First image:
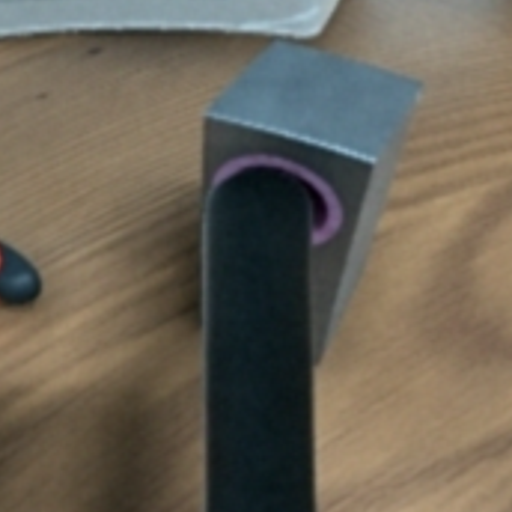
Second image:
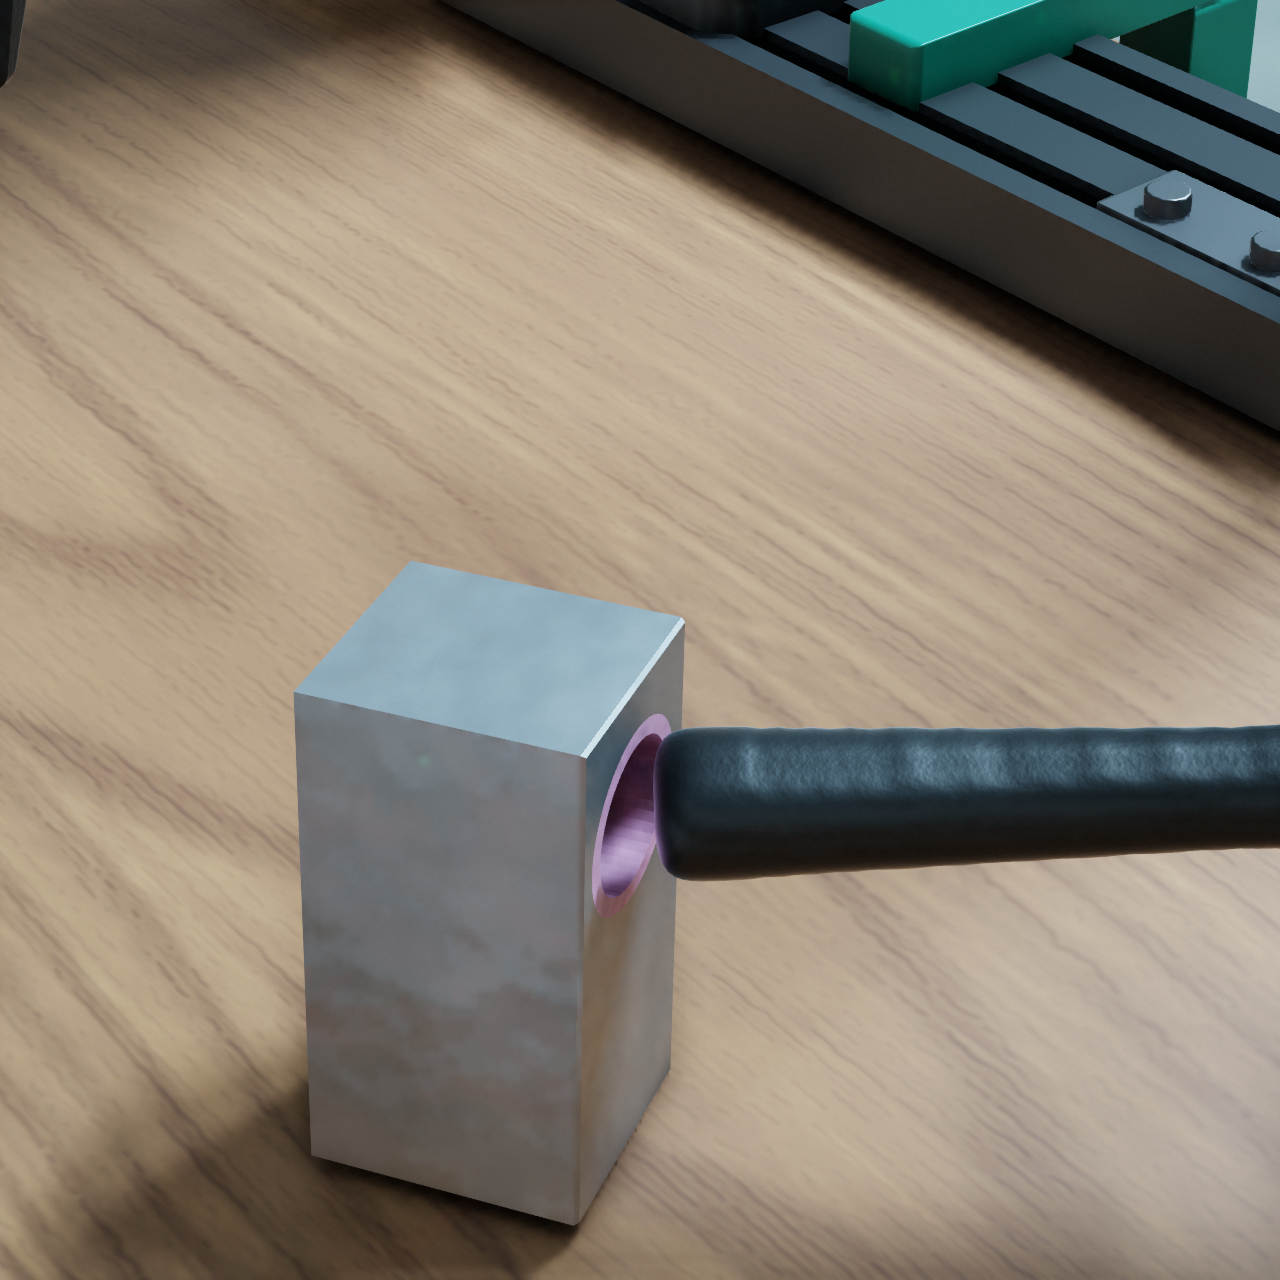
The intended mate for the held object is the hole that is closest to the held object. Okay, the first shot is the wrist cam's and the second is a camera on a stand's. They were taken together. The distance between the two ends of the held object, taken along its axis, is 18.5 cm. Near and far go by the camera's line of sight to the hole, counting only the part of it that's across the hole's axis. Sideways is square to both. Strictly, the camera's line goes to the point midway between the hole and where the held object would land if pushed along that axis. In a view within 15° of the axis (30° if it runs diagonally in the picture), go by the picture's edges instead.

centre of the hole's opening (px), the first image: (275, 202)
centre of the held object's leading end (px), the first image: (258, 194)
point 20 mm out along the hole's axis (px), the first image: (234, 265)
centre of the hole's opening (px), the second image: (633, 815)
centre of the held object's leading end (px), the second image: (653, 805)
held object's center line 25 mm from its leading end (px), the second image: (872, 798)
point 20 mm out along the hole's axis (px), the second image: (797, 853)
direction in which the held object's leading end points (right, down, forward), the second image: [-1.00, 0.03, 0.00]
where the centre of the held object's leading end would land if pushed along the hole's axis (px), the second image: (626, 798)
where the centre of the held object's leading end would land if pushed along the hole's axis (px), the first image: (265, 184)
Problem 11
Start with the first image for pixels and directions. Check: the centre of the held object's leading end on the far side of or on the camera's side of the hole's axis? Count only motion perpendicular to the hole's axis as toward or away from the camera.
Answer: camera's side
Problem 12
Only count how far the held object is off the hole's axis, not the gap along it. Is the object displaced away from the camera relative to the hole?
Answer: No
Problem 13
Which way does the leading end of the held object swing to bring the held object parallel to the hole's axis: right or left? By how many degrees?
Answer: 19.5 deg right
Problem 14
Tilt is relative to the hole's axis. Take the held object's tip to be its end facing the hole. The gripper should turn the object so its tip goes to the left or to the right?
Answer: So the tip goes to the right.
